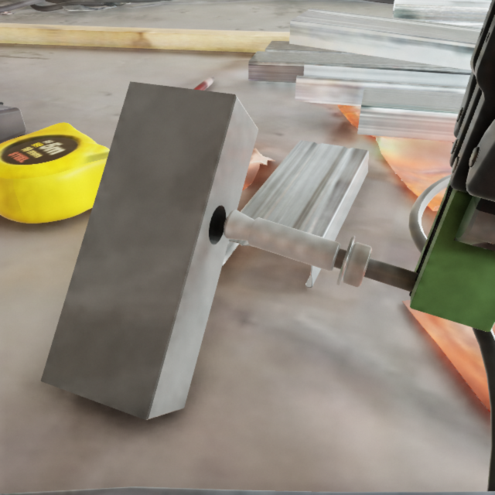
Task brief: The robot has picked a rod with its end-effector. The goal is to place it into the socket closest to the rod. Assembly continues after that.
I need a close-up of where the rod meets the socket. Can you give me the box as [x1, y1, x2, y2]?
[180, 150, 350, 320]
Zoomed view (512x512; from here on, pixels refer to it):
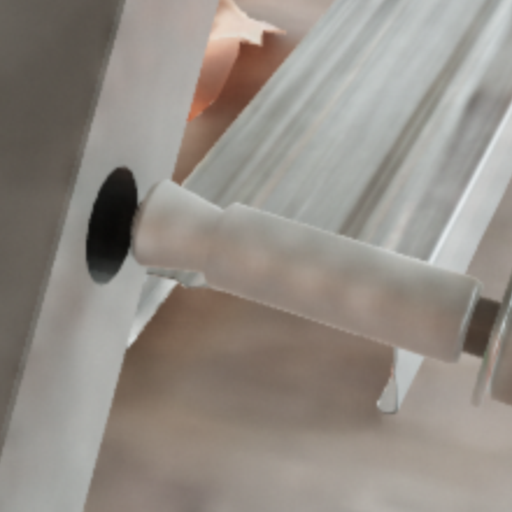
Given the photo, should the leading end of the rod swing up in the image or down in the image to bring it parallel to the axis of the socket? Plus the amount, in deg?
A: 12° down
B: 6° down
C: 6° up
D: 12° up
B
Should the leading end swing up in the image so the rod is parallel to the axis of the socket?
No
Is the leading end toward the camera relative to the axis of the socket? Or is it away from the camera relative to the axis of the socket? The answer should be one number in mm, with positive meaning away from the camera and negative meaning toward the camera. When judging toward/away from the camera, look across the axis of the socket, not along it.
-2.7
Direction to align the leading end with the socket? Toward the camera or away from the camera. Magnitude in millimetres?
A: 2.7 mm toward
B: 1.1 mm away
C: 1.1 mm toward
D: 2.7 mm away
D
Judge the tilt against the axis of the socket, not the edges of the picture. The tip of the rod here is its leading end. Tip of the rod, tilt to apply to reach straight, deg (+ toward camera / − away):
-6°
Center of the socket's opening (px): (112, 225)
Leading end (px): (138, 217)
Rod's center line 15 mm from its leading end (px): (266, 258)
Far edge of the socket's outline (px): (134, 230)
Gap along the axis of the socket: 3.9 mm
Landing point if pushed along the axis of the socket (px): (106, 210)
